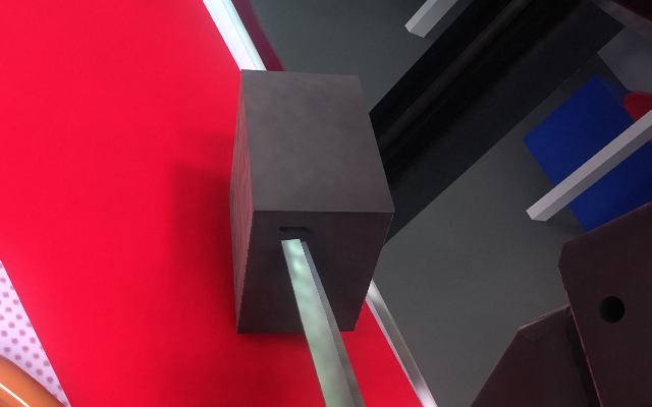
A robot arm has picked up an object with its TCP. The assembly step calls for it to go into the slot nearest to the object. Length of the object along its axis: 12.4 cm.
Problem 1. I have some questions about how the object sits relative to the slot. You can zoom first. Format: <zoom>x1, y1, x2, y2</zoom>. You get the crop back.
<zoom>200, 190, 380, 370</zoom>
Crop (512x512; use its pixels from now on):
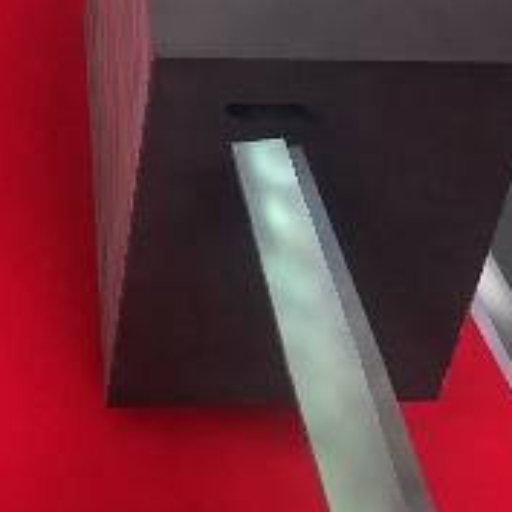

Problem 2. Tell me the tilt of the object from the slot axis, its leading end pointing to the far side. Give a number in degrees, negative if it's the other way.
-5

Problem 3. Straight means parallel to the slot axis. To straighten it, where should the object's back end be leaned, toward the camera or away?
It should be leaned toward the camera.

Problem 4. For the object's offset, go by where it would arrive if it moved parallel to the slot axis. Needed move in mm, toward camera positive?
-1.7 mm

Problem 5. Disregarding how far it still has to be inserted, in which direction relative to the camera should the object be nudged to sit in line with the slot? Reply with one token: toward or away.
away
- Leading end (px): (265, 145)
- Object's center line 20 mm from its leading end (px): (321, 321)
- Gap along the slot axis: 5.0 mm
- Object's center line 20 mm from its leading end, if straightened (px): (288, 317)
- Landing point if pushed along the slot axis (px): (259, 106)
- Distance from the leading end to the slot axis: 2.2 mm
